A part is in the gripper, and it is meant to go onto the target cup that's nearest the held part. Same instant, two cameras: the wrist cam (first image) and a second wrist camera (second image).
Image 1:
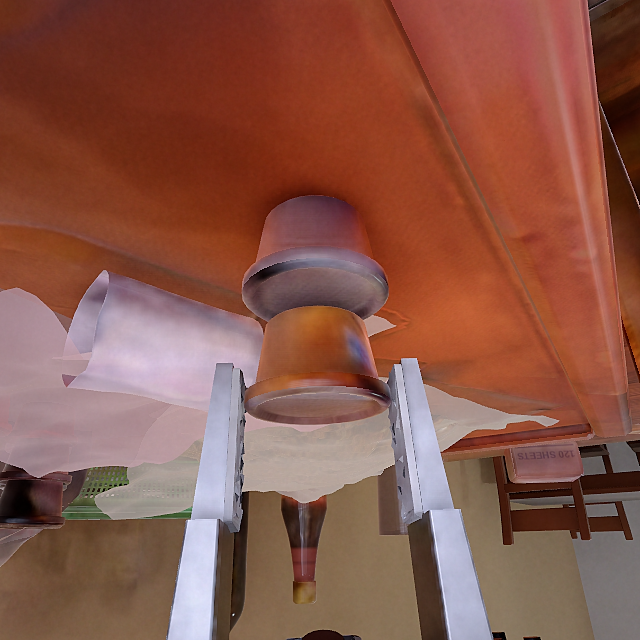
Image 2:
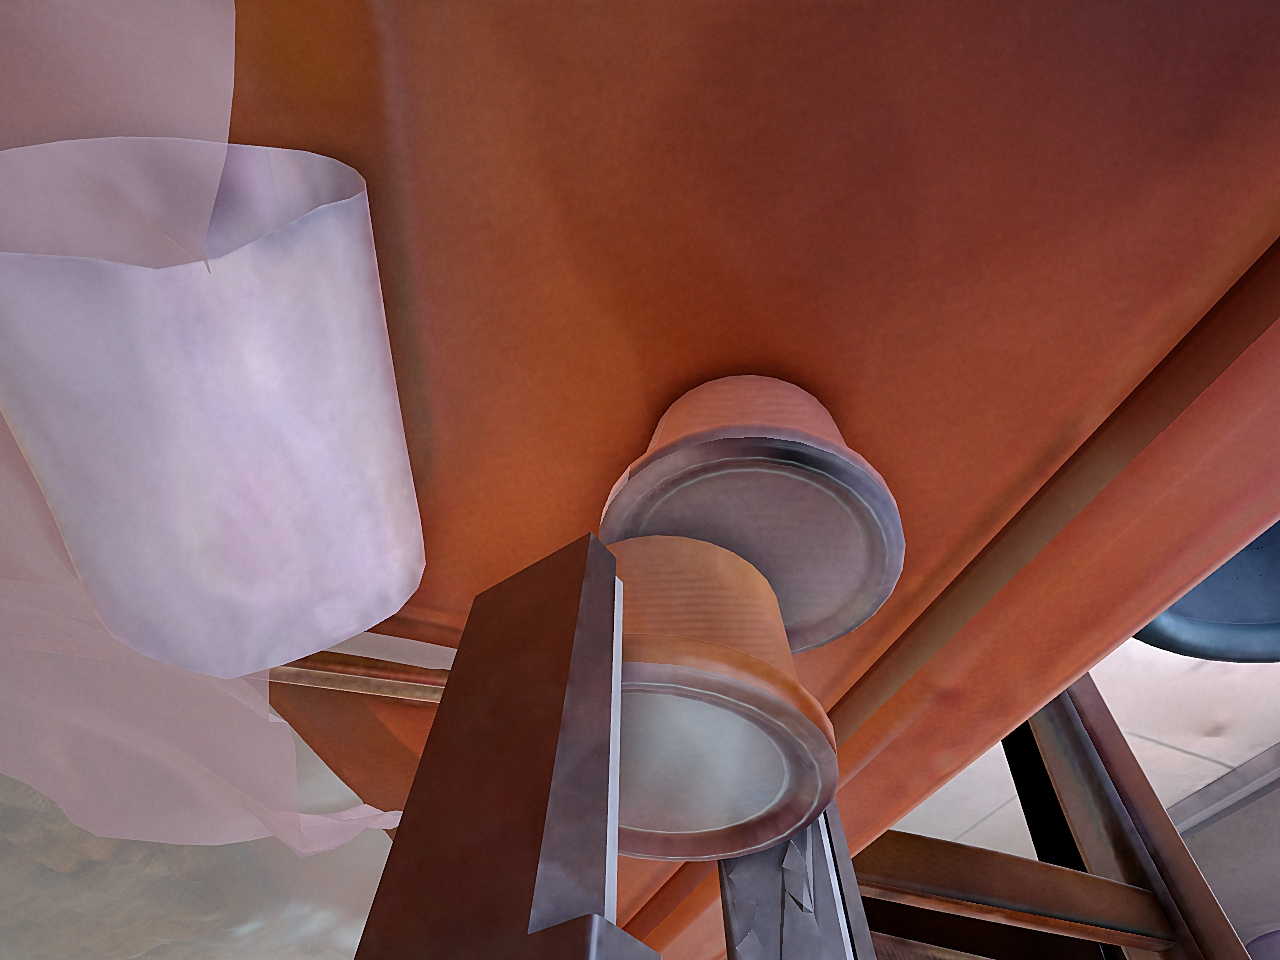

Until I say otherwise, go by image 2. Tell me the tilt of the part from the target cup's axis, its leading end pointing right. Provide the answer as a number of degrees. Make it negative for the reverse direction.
0
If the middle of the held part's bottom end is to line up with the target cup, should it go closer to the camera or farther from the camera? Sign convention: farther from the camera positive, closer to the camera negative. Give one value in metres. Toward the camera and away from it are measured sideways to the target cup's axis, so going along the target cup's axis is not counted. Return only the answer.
-0.007
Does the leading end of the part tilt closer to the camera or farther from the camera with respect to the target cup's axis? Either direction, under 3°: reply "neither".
neither
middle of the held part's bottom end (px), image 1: (315, 326)
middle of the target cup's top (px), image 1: (315, 301)
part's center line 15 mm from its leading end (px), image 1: (316, 373)
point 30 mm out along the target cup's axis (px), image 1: (317, 406)
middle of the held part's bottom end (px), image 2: (669, 608)
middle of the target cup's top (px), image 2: (747, 566)
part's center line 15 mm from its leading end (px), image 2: (661, 700)
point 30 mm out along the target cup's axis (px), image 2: (753, 769)
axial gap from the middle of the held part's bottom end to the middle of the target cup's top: 0.002 m
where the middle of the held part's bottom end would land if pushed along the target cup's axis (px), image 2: (670, 598)
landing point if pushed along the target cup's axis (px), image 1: (315, 320)
